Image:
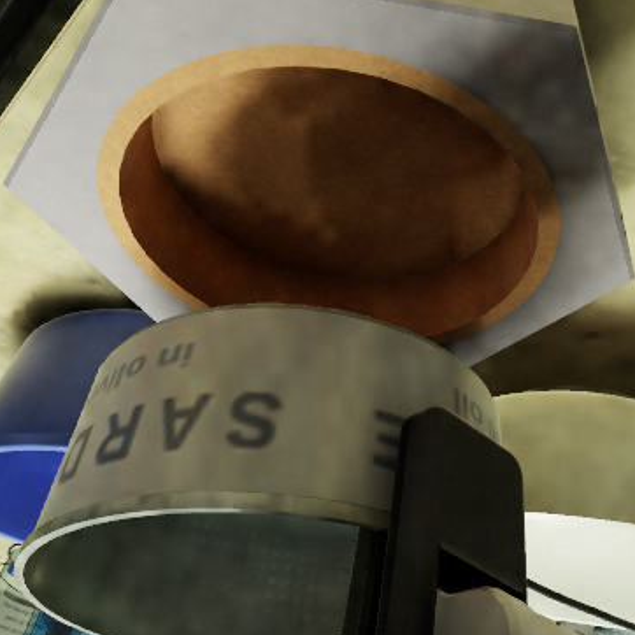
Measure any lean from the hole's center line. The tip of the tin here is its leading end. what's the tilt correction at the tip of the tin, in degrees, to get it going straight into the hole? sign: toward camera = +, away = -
+3°
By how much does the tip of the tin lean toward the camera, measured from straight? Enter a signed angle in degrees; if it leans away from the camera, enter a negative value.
-3°
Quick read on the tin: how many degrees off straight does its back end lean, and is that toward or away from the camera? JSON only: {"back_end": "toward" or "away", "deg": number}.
{"back_end": "toward", "deg": 3}
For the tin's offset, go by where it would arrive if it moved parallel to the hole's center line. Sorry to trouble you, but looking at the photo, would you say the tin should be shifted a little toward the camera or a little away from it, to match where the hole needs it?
toward
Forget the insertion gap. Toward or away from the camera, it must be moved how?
Toward the camera
